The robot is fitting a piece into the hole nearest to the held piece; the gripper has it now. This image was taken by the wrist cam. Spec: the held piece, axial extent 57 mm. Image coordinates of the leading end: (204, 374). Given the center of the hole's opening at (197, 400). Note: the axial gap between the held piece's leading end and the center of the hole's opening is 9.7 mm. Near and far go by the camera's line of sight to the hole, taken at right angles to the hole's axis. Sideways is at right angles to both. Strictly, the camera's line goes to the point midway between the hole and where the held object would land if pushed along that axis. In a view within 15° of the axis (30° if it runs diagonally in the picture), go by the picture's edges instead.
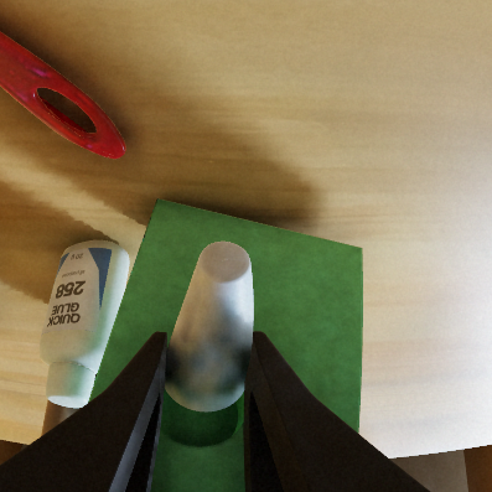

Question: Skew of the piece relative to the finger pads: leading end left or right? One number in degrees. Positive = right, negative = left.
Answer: -1
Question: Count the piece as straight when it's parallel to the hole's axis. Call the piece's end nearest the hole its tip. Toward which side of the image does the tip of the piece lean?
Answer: Right
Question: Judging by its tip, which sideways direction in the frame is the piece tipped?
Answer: Right
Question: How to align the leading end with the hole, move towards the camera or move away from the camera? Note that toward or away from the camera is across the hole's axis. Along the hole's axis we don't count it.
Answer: Towards
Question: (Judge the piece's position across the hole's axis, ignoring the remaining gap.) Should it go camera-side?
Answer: Yes.
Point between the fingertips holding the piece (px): (207, 351)
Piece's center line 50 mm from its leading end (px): (221, 279)
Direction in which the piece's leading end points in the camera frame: [-0.07, 0.65, 0.76]
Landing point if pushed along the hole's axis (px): (199, 385)
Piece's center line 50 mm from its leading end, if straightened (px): (241, 282)
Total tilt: 4°
